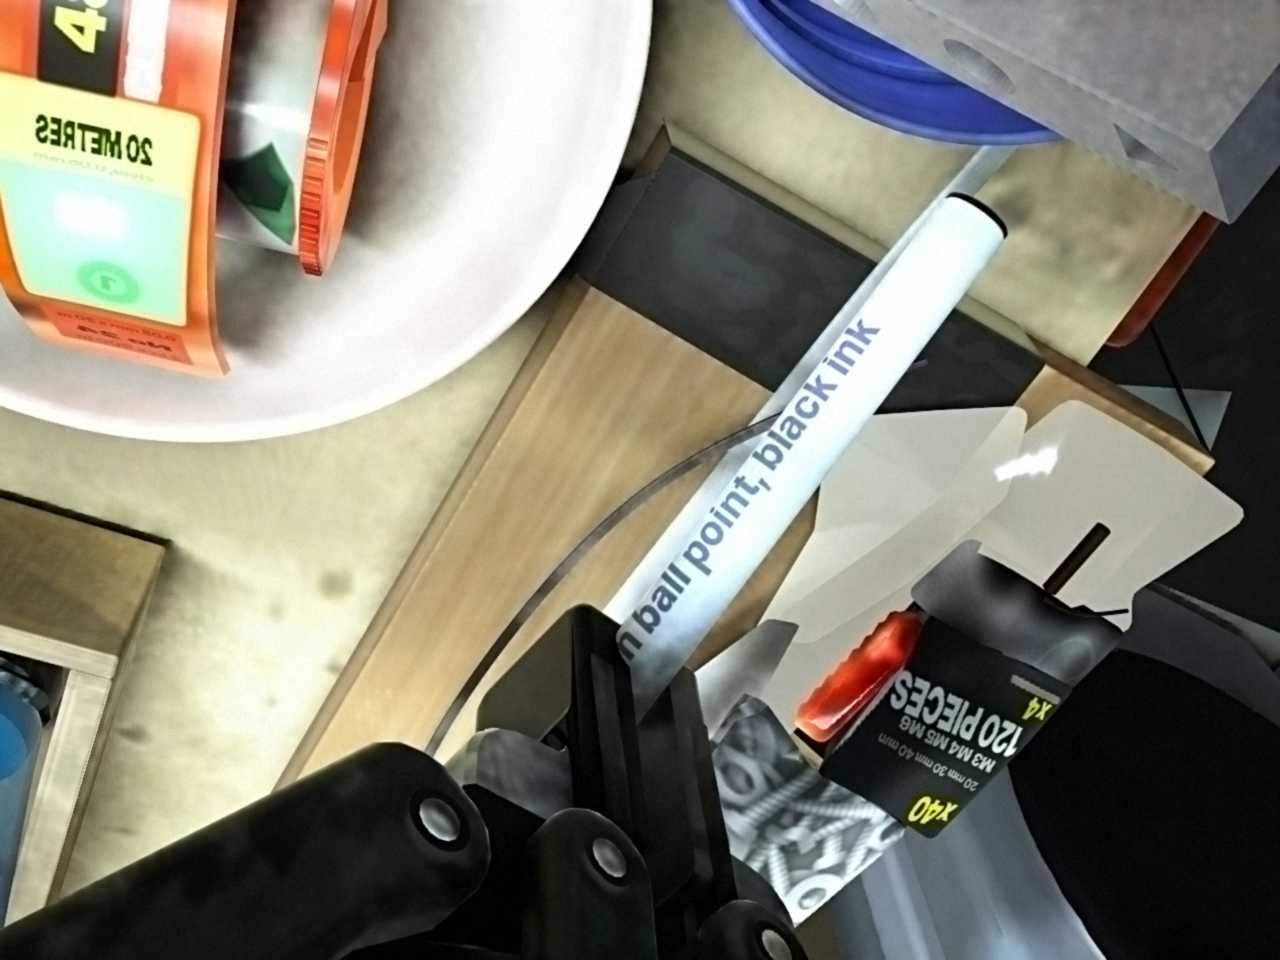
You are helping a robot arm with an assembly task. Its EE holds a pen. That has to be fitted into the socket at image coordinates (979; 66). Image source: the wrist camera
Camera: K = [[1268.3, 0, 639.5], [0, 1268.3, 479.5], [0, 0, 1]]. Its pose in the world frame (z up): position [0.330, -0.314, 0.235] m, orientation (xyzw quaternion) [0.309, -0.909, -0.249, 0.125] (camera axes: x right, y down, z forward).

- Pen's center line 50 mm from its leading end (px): [717, 559]
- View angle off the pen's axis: 75°
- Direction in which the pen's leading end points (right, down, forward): [0.60, -0.80, -0.05]
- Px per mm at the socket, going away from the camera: 2.2
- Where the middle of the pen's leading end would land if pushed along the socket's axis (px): [1065, 98]

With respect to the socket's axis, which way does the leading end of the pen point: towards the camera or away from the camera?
Away

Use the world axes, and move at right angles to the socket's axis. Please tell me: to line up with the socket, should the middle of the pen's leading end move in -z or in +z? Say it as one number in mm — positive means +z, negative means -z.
-13

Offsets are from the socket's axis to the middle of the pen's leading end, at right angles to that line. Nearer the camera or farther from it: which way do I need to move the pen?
Farther from it.

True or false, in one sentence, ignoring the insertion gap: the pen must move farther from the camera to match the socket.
True, it must move farther from the camera.

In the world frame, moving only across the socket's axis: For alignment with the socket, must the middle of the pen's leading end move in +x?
Yes

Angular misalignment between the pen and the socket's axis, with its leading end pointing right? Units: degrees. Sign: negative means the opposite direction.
0

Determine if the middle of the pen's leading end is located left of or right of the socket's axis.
Right

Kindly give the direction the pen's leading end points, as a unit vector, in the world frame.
[-0.05, -0.94, -0.34]

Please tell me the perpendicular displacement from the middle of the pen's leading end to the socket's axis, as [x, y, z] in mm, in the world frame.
[4.7, 3.4, -13.4]

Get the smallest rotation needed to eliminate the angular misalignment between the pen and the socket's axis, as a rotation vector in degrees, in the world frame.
[-6, -1, 3]
